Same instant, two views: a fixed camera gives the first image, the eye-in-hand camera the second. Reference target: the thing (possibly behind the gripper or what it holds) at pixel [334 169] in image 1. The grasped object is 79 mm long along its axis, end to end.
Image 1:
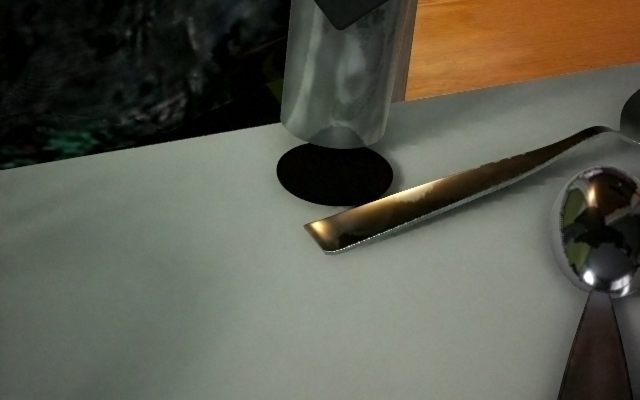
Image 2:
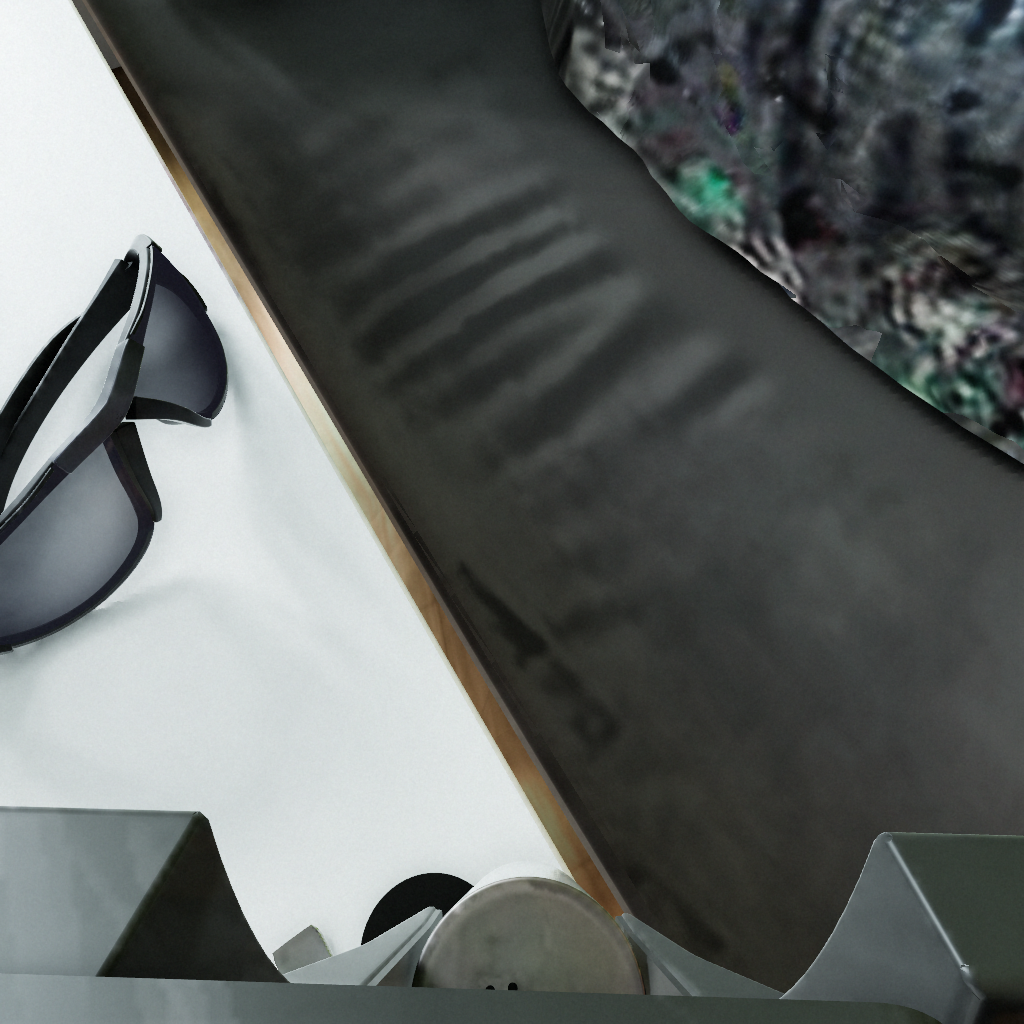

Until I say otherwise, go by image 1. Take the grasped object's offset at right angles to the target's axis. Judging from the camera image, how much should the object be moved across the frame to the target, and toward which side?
1.6 mm toward the right
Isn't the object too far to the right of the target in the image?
No
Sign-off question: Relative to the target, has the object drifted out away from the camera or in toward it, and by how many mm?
Out away from the camera, 22.0 mm
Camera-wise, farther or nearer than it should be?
Farther
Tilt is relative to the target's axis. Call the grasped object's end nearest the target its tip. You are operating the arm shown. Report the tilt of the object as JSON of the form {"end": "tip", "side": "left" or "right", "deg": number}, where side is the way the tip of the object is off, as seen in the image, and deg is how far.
{"end": "tip", "side": "left", "deg": 4}
